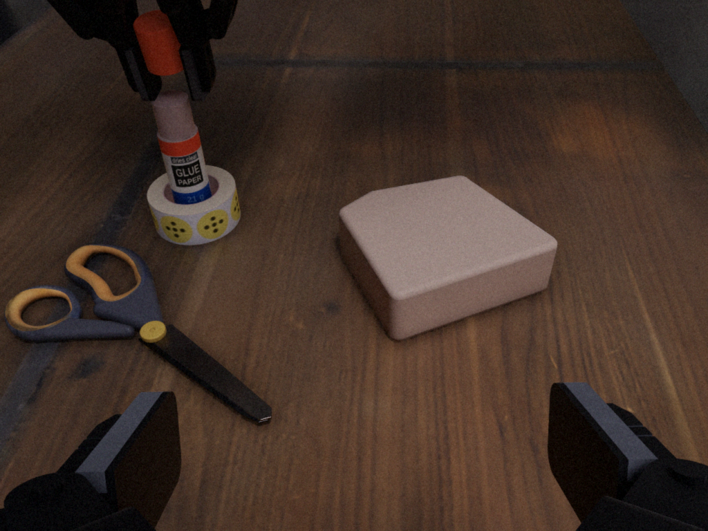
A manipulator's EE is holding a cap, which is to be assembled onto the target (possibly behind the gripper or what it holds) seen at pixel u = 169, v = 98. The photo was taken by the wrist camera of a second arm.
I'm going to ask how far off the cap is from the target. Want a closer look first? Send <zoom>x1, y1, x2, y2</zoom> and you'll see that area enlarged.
<zoom>100, 0, 270, 170</zoom>
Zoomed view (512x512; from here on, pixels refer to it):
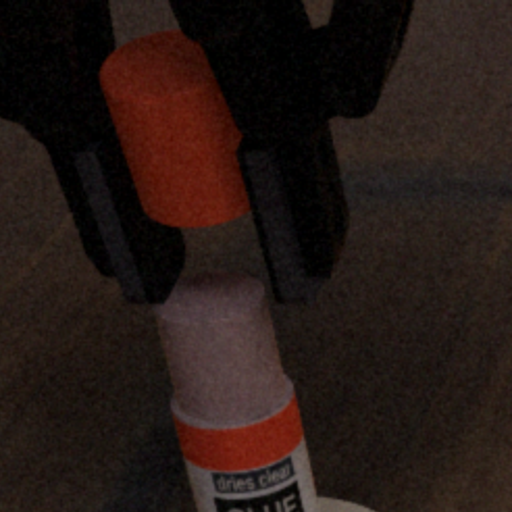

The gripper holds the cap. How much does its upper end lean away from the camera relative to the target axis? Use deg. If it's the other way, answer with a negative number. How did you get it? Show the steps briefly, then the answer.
Bottom at (206, 190)
20 mm back along its center line: (178, 102)
If it were straight, that would be at (184, 94)
The difference has a component of 5.1 px towards the camera
At about 1.86 px/mm, that's 5.1 / 1.86 = 2.7 mm
Its upper end leans asin(2.7 / 20) = 8° that way, so its bottom points away from the camera
So: -8

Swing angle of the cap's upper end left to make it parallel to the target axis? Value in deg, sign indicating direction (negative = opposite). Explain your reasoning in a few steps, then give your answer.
Bottom at (206, 190)
20 mm back along its center line: (178, 102)
If it were straight, that would be at (184, 94)
The difference has a component of 7.7 px left
At about 5.13 px/mm, that's 7.7 / 5.13 = 1.5 mm
Its upper end leans asin(1.5 / 20) = 4° that way, so its bottom points right
So: -4

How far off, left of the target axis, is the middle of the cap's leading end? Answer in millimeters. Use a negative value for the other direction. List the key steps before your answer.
Bottom at (206, 190), target at (208, 296)
Gap along the axis ≈ 23.0 mm
Pushed straight on, it lands at (230, 292)
Its miss has a component of 21.8 px right
Scale that way ≈ 4.76 px/mm
Offset = 21.8 / 4.76 = 4.6 mm
So: -4.6

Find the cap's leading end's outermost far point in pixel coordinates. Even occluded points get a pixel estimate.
(198, 157)

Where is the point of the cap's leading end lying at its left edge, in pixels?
(141, 204)

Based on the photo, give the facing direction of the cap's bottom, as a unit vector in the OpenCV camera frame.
[0.05, 0.63, 0.77]

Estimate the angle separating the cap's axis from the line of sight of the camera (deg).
60 degrees
